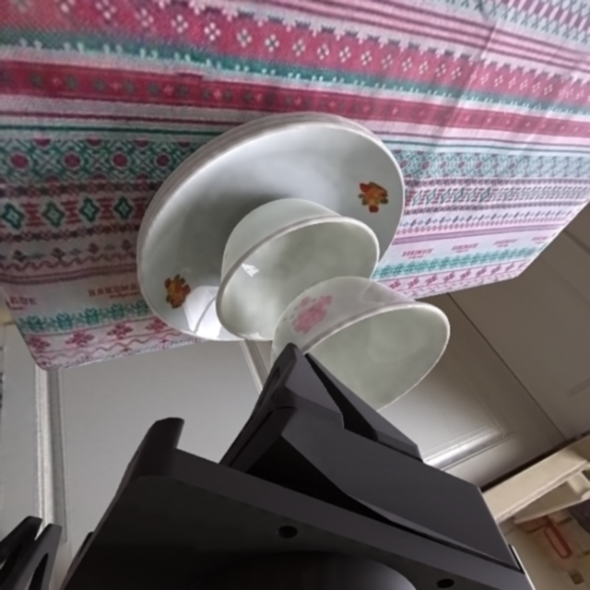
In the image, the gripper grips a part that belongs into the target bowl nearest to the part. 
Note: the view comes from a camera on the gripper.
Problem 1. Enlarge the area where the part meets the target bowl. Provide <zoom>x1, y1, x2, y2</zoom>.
<zoom>160, 90, 480, 410</zoom>
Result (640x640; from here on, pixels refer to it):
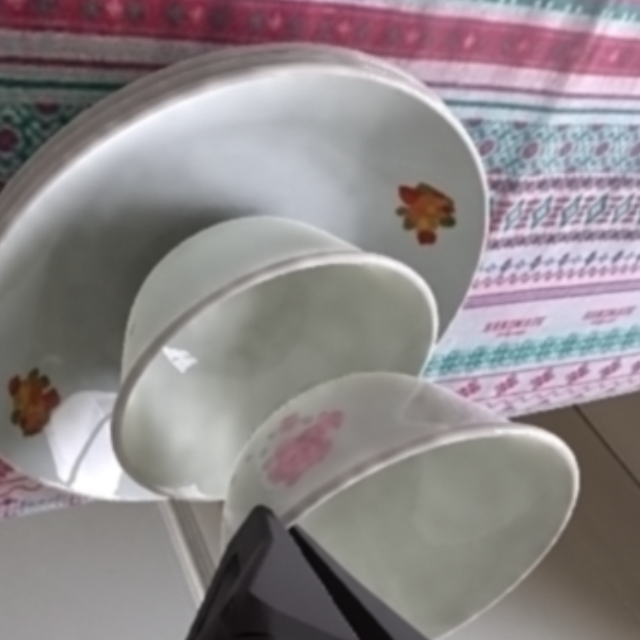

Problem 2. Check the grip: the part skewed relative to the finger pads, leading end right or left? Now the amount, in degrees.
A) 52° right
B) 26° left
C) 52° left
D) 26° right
B

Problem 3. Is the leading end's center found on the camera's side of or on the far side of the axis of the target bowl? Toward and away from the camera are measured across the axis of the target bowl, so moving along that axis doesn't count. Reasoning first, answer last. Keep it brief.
Leading end at (323, 437), target bowl at (284, 395)
Gap along the axis ≈ 11.0 mm
Pushed straight in, it lands at (309, 411)
Its miss has a component of 25.8 px away from the camera
Scale that way ≈ 1.71 px/mm
Offset = 25.8 / 1.71 = 15.1 mm
Final answer: Far side

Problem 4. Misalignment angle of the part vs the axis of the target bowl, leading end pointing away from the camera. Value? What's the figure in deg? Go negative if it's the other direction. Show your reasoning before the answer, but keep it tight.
Leading end at (323, 437)
50 mm back along its center line: (397, 563)
If it were straight, that would be at (399, 573)
The difference has a component of 7.7 px towards the camera
At about 1.19 px/mm, that's 7.7 / 1.19 = 6.5 mm
Its rear end leans asin(6.5 / 50) = 7° that way, so its leading end points away from the camera
Final answer: 7

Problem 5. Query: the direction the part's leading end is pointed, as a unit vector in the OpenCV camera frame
[-0.36, -0.66, 0.66]
